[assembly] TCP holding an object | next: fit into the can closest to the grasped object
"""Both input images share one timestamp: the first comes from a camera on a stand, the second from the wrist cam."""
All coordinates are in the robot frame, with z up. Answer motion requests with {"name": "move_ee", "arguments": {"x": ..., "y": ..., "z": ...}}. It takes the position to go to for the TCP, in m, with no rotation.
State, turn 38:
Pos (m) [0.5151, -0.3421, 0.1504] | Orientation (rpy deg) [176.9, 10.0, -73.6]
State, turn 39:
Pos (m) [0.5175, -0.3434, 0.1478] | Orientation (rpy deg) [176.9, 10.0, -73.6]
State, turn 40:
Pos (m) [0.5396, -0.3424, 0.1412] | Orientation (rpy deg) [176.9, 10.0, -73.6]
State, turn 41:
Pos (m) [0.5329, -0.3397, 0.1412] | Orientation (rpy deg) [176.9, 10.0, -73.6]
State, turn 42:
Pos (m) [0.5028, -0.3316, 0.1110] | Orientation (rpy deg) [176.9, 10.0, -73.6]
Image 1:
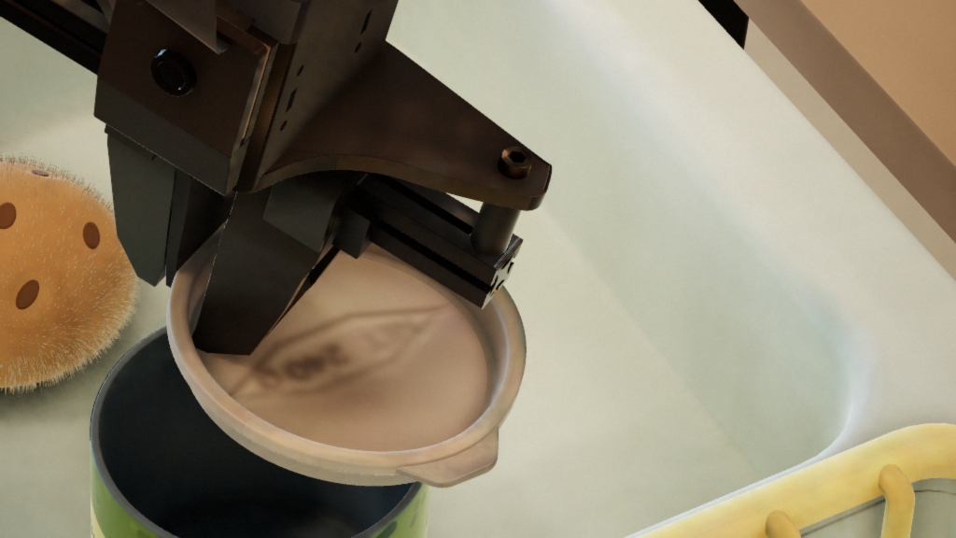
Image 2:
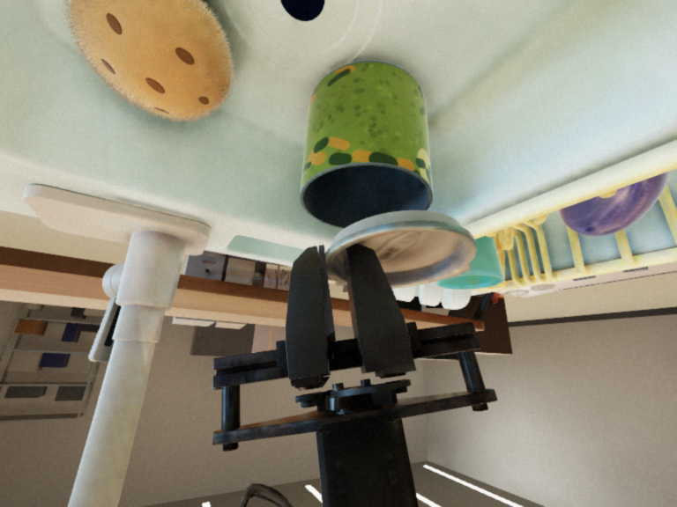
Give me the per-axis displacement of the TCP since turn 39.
[-0.0147, 0.0118, -0.0368]

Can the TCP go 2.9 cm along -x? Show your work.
Now at [0.5028, -0.3316, 0.1110]
Move by [-0.0290, 0.0000, 0.0000]
x: 0.5028 - 0.0290 = 0.4738
y: -0.3316 + 0.0000 = -0.3316
z: 0.1110 + 0.0000 = 0.1110
=> {"name": "move_ee", "arguments": {"x": 0.4738, "y": -0.3316, "z": 0.1110}}
